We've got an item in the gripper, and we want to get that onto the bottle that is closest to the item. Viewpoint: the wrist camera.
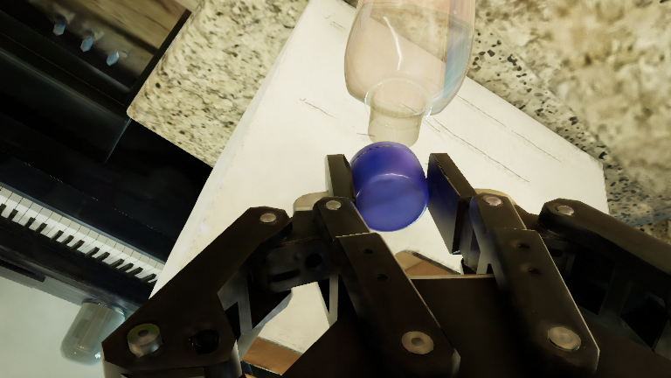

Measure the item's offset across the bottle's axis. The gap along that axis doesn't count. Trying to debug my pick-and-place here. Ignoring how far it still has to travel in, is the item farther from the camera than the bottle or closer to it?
Closer

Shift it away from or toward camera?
Away

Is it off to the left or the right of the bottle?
left

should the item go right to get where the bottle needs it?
yes

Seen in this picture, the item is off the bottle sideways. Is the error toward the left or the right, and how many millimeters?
Toward the left, 2 mm

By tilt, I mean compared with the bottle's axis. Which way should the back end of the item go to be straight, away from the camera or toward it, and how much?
Away from the camera, 17.7 degrees.

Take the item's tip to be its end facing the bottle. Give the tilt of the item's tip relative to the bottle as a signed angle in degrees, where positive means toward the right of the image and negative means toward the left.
-13.7°

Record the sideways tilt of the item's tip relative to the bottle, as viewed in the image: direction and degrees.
Left, 13.7°

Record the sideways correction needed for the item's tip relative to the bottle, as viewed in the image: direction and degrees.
Right, 13.7°
